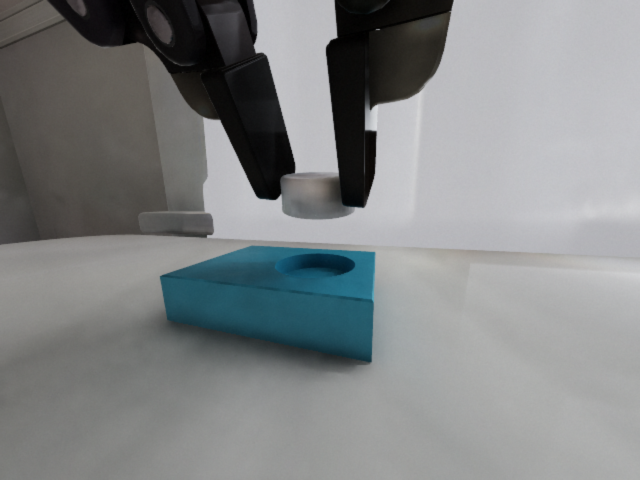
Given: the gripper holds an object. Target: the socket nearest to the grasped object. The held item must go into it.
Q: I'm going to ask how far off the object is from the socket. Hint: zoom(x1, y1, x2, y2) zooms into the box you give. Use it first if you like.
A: zoom(250, 140, 430, 320)
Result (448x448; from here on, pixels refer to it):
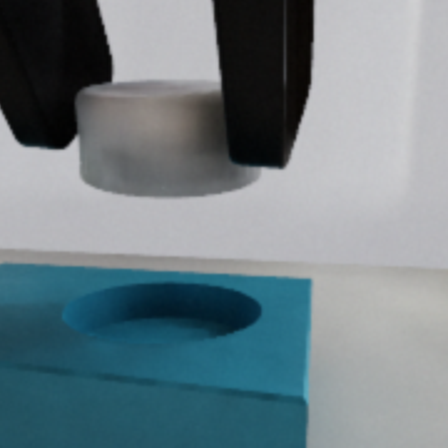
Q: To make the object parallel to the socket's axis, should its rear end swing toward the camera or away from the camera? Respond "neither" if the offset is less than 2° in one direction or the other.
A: Away
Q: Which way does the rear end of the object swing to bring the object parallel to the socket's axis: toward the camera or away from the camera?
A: Away
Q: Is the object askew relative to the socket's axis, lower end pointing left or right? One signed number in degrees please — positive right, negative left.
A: 0
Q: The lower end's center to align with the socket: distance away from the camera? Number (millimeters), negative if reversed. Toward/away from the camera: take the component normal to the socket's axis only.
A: 2
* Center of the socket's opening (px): [162, 306]
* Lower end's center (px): [170, 170]
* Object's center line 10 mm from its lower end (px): [169, 104]
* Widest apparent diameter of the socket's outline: 199 px
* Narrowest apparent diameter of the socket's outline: 61 px
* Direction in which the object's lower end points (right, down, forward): [0.01, 0.91, 0.41]
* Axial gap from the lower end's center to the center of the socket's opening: 23 mm
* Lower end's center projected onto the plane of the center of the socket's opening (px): [172, 309]
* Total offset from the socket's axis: 2 mm
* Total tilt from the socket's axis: 14°
